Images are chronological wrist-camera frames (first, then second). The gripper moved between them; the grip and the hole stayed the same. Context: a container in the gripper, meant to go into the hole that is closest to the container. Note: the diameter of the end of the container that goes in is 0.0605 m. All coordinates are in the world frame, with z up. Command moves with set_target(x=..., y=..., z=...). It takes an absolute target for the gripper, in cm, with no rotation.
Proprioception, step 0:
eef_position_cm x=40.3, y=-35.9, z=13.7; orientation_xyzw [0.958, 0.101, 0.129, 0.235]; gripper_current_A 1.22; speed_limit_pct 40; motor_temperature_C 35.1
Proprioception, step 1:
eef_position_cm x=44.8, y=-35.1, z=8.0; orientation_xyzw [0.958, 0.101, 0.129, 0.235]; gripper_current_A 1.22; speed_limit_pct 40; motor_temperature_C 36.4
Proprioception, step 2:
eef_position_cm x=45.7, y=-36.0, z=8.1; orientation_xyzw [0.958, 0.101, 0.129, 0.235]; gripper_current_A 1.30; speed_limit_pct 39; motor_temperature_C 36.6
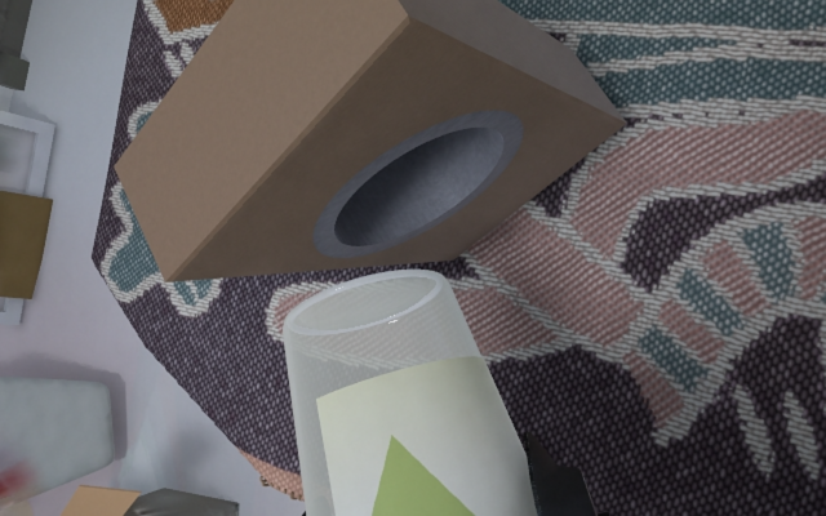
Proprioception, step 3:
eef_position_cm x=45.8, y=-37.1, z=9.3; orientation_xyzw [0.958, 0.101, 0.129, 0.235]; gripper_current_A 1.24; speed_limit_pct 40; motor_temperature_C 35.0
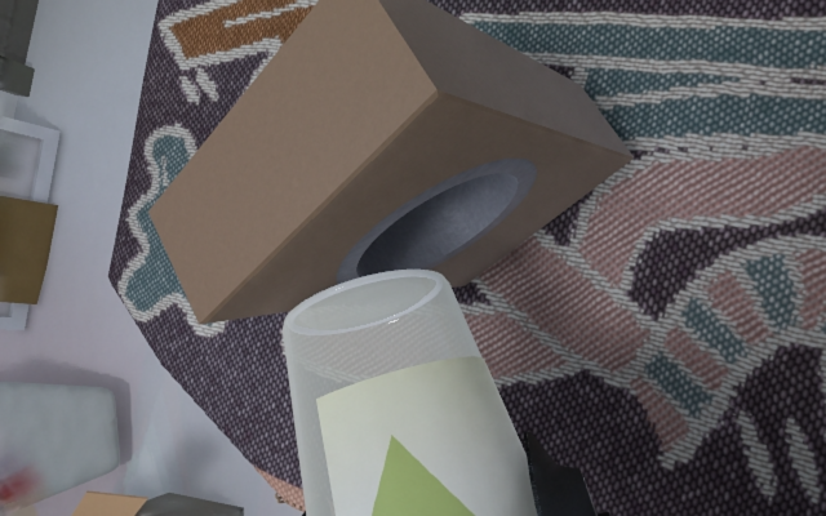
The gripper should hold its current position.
set_target(x=45.8, y=-37.1, z=9.3)
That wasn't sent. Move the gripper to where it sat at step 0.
set_target(x=40.3, y=-35.9, z=13.7)
